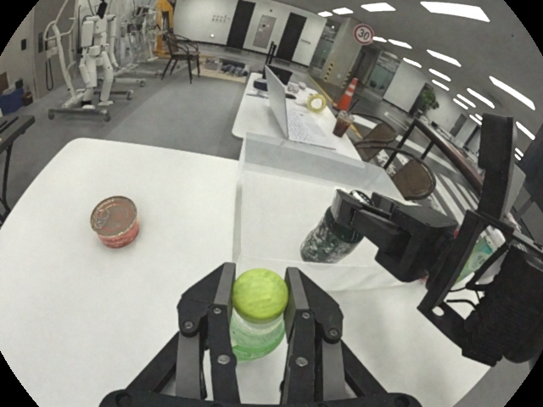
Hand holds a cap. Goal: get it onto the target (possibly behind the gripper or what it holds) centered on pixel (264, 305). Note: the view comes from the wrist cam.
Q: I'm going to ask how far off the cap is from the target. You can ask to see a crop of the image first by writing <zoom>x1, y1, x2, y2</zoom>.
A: <zoom>210, 250, 320, 360</zoom>
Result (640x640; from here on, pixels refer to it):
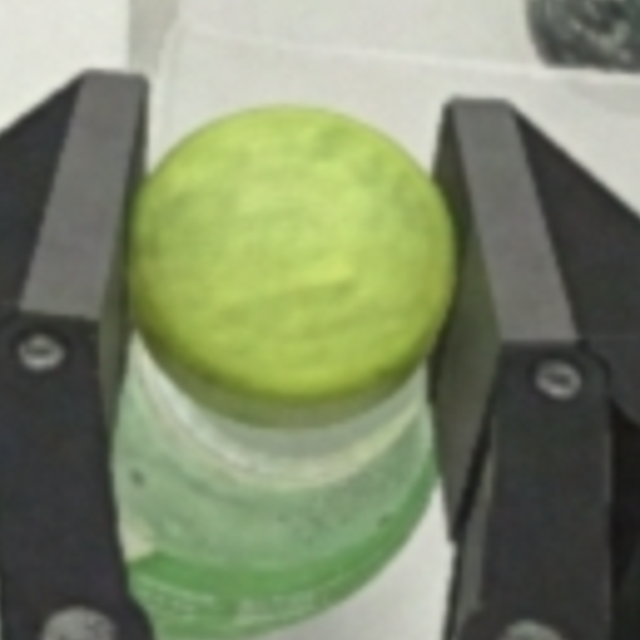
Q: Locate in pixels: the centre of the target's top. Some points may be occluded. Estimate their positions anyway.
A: [315, 318]
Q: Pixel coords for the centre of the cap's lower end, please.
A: [286, 282]
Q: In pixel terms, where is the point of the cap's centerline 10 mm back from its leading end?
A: [292, 246]
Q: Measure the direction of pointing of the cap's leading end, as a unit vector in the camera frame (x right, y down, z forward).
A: [-0.10, 0.71, 0.70]
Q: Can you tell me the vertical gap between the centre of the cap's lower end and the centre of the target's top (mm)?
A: 3.5 mm
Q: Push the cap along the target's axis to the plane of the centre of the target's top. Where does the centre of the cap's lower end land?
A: [278, 293]
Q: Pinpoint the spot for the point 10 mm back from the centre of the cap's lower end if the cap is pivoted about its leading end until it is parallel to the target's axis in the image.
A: [312, 249]
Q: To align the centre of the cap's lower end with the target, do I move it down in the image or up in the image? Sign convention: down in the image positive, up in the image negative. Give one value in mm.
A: 2.3
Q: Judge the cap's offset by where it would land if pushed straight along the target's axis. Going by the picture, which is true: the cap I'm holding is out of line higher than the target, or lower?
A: higher
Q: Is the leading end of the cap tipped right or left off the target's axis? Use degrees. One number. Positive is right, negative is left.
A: 10
